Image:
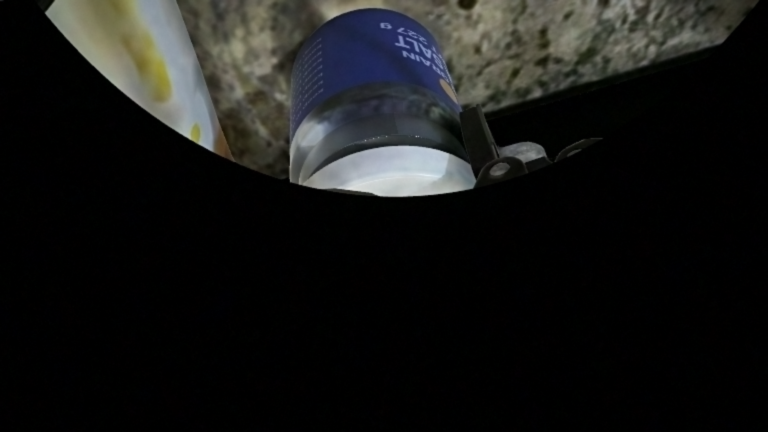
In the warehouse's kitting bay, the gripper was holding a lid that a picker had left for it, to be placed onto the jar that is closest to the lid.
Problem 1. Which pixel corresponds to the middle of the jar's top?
(389, 209)
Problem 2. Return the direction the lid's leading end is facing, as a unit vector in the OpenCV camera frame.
[-0.11, -0.73, 0.67]
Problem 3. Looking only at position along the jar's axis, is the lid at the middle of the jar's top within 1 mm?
no
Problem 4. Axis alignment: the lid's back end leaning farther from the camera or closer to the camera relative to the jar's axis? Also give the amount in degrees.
farther, 4.3°
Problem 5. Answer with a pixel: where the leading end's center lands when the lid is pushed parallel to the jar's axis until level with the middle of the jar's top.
(388, 211)
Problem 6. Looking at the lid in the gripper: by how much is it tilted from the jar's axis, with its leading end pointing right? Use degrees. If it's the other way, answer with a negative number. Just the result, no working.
+0.8
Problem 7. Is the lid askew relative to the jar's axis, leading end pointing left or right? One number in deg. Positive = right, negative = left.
+0.8
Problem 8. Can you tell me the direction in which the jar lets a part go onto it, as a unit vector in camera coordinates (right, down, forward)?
[-0.11, -0.68, 0.72]
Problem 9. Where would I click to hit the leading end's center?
(391, 224)
